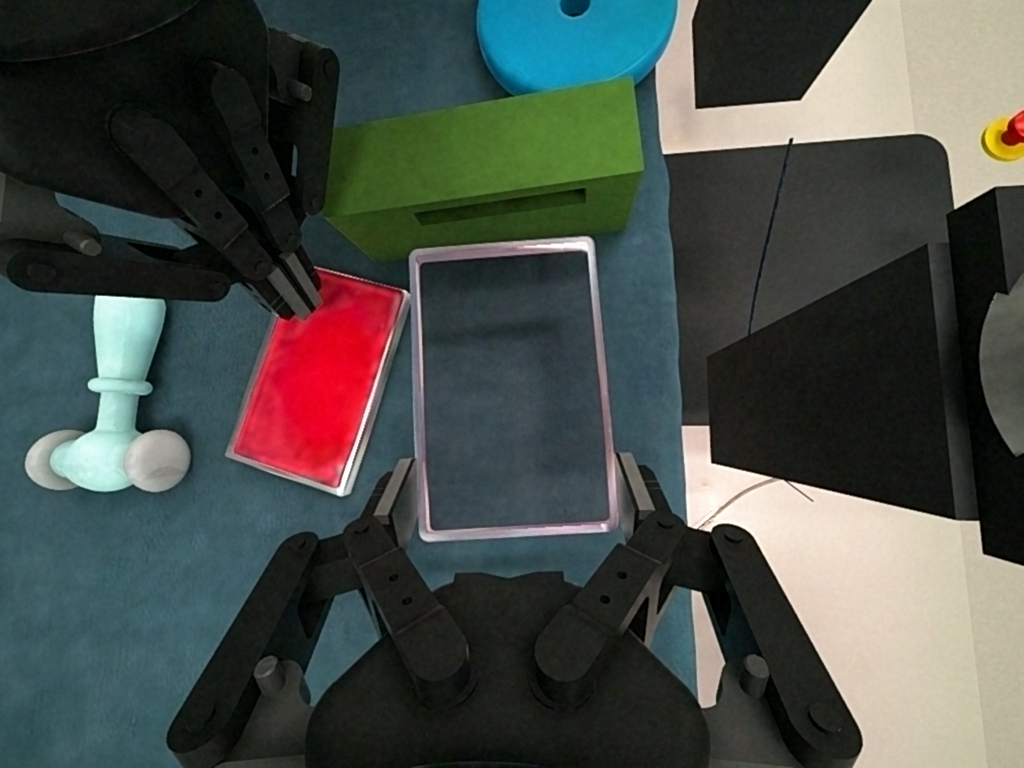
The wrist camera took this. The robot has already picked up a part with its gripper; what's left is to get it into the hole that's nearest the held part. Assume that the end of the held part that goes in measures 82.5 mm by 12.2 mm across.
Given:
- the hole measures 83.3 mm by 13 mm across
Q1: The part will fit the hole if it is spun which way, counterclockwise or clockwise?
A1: counterclockwise
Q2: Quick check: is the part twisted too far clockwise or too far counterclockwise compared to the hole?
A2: clockwise
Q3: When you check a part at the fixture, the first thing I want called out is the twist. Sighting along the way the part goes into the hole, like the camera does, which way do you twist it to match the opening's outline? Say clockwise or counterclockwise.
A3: counterclockwise
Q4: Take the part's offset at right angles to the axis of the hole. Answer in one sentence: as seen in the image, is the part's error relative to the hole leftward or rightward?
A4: Its error is leftward.
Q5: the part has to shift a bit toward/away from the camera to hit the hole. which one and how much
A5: away, 10 mm
